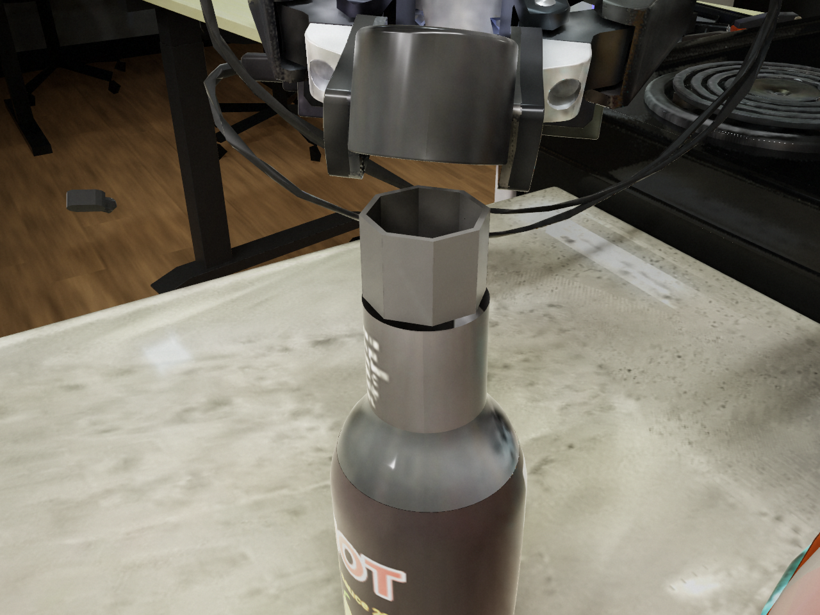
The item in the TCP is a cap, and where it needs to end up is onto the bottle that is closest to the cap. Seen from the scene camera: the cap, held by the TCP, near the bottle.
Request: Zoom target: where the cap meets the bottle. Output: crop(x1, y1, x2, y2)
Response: crop(260, 0, 580, 320)
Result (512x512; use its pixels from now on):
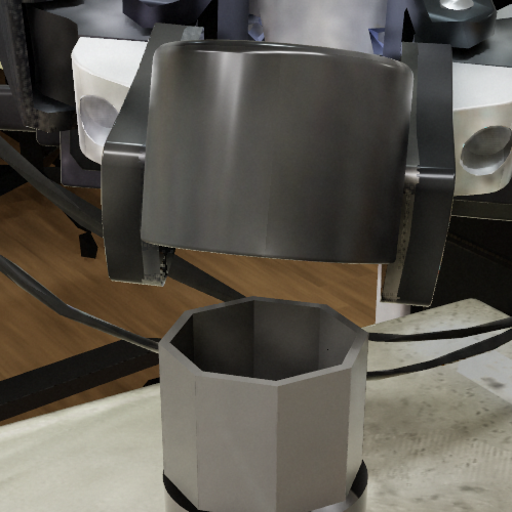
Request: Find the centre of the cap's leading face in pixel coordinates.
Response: (267, 252)
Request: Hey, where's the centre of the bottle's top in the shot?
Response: (264, 337)
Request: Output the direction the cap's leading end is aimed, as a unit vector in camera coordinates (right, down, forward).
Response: [-0.09, 0.97, 0.24]
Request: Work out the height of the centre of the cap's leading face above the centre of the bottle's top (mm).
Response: 12.2
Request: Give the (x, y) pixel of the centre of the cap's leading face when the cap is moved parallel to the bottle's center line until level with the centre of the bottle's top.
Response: (267, 337)
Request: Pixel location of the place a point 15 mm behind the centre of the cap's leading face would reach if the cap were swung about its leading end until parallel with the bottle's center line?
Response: (268, 138)
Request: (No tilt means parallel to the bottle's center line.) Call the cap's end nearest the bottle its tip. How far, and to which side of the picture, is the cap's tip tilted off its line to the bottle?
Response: 4.9° to the left
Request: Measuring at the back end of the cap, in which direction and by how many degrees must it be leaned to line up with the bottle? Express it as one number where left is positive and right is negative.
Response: +4.9°
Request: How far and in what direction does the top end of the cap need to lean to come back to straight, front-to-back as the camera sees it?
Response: 18.0° toward the camera
